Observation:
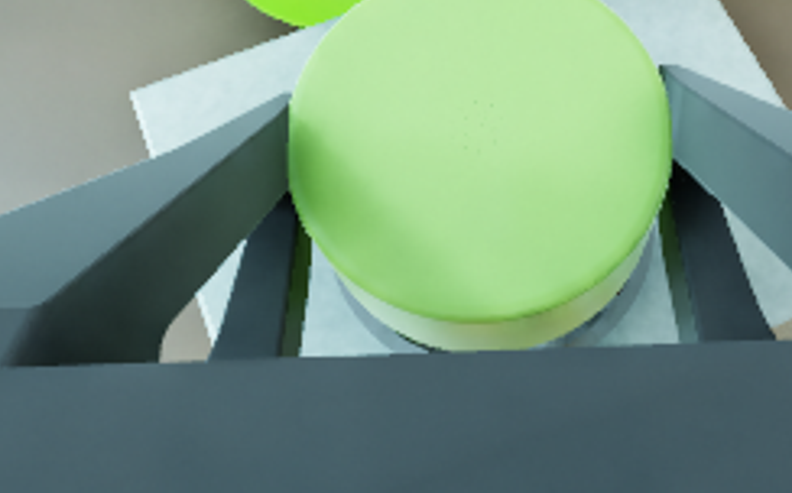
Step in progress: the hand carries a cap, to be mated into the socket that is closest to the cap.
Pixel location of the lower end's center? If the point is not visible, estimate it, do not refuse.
(485, 189)
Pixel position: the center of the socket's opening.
(491, 220)
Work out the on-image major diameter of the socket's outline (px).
295
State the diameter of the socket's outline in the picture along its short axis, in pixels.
270
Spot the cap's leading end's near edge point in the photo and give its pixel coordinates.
(499, 354)
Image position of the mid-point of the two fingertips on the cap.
(480, 120)
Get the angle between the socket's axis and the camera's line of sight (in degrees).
23
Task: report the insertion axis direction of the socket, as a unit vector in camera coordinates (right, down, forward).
[0.01, 0.39, 0.92]
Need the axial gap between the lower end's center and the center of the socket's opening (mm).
22
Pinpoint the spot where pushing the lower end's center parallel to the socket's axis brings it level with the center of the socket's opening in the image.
(490, 245)
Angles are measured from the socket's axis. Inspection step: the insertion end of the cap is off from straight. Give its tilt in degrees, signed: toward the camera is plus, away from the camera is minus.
-5°
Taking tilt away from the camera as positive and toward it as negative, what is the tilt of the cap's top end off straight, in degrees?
-5°
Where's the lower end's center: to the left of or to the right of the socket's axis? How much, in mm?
0 mm
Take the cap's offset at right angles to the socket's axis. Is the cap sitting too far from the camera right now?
No
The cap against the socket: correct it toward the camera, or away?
away
